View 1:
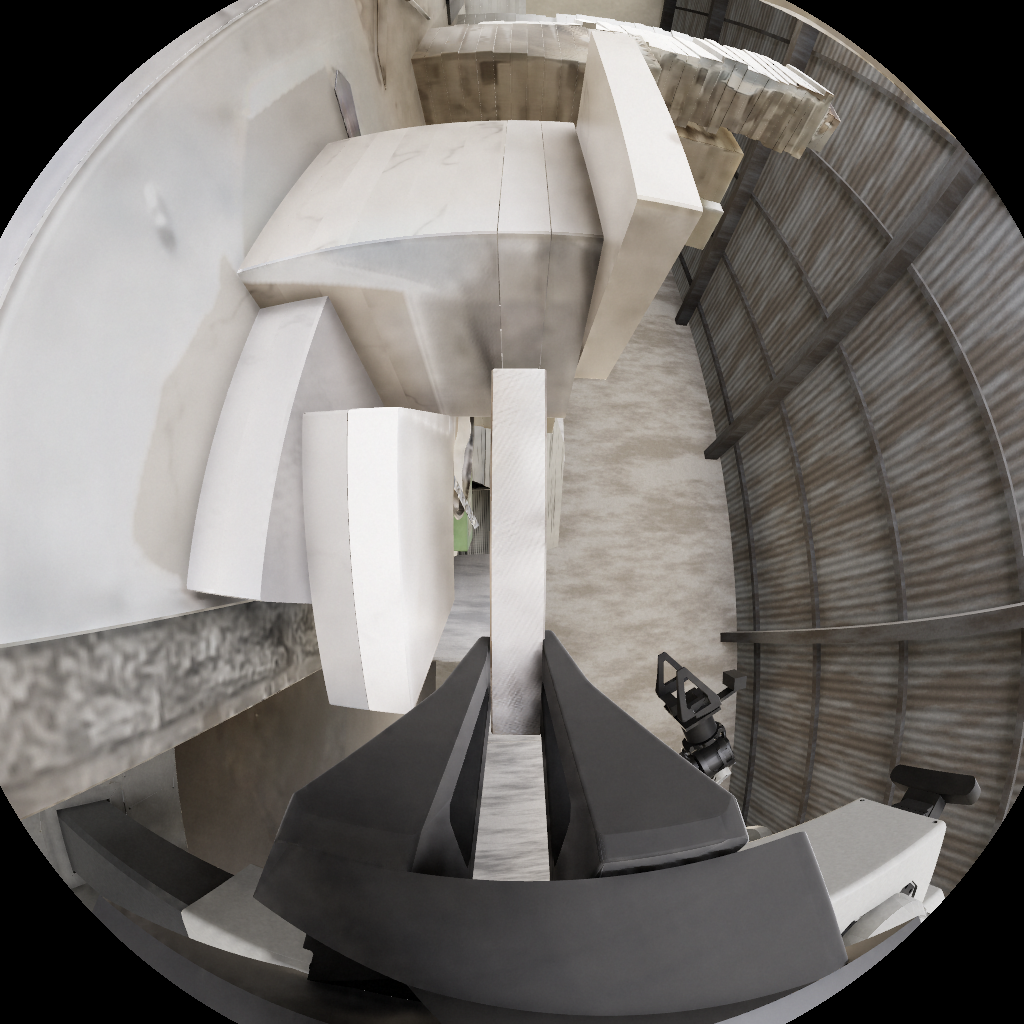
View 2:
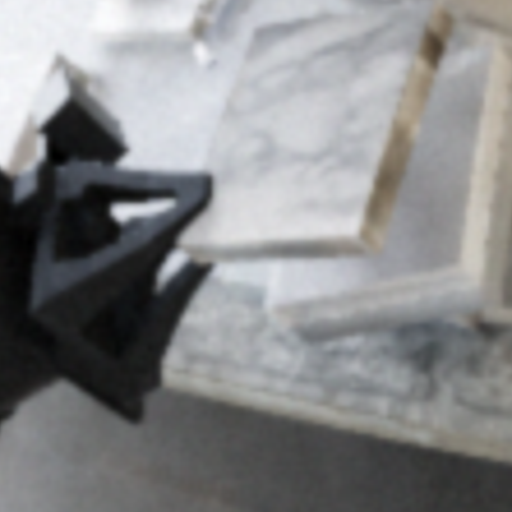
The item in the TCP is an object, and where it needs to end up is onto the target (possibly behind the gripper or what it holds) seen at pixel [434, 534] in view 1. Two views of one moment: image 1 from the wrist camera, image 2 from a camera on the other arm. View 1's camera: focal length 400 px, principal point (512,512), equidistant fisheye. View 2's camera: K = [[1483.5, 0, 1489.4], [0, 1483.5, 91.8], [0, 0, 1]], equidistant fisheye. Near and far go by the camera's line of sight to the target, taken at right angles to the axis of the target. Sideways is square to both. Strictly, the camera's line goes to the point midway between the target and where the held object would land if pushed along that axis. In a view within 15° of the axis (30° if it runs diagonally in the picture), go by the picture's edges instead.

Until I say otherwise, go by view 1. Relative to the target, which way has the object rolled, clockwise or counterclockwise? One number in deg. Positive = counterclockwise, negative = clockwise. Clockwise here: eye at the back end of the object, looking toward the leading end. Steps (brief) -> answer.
Across its leading end, its midline runs from (500,667) to (501,412)
Matched to the target, that would run from (501,657) to (500,408)
So it's rolled about 10° clockwise
=> -10
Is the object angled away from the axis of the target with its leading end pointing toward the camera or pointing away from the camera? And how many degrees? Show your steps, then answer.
If it were straight, the object would be seen about 88° from end-on
It's seen about 87° from end-on
Its back end leans 88 - 87 = 1° toward the camera, so its leading end points away from the camera
=> 1° away
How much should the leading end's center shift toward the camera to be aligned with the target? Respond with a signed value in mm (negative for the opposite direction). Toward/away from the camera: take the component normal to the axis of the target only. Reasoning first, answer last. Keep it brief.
View 1: leading end at (500,543), target at (434,534)
View 2: leading end at (321,142), target at (376,174)
Let g be the gap along the axis, d the offset away from view 1's camera, and s the offset downward in view 1
s ≈ 2.8 mm
In view 1 it looks 24.6 mm out along the axis: 0.98 g + 0.2 d = 24.6
In view 2 it looks 24.2 mm out along the axis: 0.77 g - 0.56 d - 0.3 s = 24.2
Solving: g = 26.7 mm, d = -8.0 mm
=> -8.0
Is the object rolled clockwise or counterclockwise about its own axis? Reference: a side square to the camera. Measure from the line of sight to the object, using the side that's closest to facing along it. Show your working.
Across its leading end, its midline runs from (500,667) to (501,412)
Square to the camera, that would run from (499,671) to (501,415)
So it's rolled about 6° counterclockwise
=> Counterclockwise
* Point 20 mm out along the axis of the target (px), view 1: (484,535)
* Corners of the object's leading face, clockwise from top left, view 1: (491,367), (506,435), (505,628), (491,735)
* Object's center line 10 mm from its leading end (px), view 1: (527,543)
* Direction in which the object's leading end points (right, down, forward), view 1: [-1.00, -0.01, 0.02]
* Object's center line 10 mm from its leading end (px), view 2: (306,127)
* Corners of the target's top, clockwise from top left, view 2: (304,96), (495,42), (464,264), (262,310)
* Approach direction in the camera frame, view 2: [0.00, 0.55, 0.83]
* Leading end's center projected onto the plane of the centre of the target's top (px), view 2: (360,179)
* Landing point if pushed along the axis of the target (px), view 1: (430,541)
